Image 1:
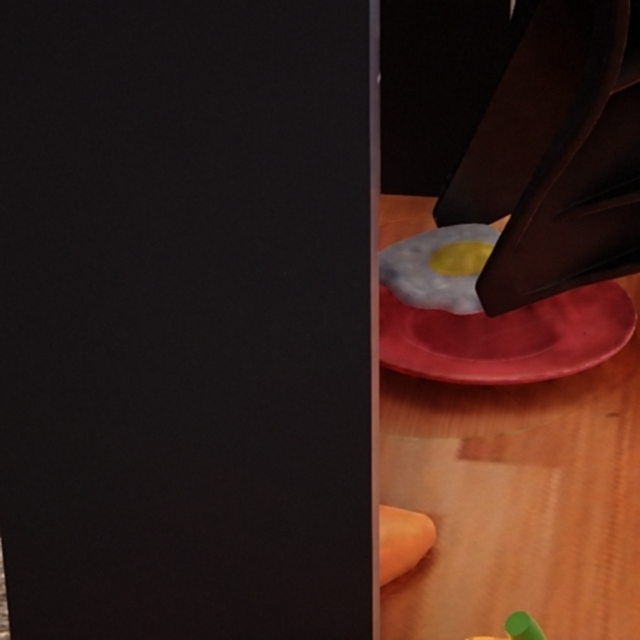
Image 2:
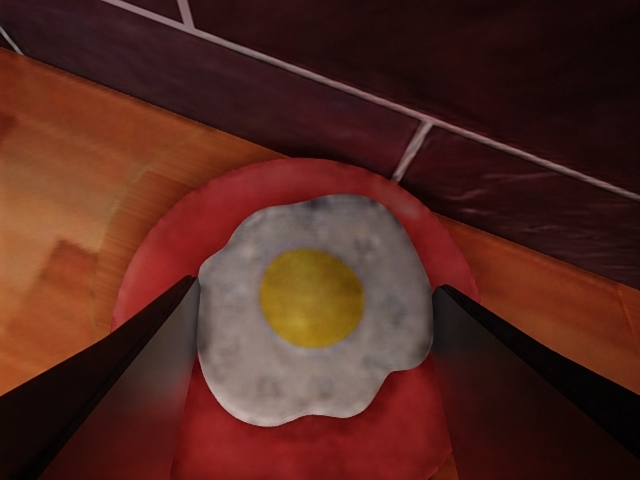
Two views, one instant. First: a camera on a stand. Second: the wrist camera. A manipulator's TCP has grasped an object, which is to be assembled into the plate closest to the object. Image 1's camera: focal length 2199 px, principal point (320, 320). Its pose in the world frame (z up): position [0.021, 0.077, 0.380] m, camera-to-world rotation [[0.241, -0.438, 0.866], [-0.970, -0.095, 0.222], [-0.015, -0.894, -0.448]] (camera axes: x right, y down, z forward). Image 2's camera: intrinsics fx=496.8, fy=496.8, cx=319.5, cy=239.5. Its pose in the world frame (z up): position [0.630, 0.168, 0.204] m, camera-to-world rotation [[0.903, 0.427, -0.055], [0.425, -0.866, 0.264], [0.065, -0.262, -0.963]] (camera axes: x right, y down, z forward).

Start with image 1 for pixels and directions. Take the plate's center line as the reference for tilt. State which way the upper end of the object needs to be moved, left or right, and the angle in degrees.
Right, 4 degrees
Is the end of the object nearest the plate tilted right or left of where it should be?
right
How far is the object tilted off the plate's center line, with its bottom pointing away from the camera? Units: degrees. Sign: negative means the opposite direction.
1
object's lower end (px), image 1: (466, 277)
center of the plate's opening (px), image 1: (483, 306)
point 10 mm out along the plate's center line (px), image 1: (483, 277)
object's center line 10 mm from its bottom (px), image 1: (464, 248)
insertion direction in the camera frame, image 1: [0.02, 0.89, 0.45]
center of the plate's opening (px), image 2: (307, 329)
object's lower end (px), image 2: (312, 303)
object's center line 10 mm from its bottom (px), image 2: (315, 293)
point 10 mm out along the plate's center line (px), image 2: (308, 326)
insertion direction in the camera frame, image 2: [-0.07, 0.26, 0.96]
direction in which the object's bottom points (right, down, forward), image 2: [-0.08, 0.33, 0.94]
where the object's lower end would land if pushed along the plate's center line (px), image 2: (310, 308)
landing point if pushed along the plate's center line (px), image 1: (465, 307)
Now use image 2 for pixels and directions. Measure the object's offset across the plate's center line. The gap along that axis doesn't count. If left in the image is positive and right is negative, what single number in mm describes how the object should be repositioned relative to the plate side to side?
+0.8 mm
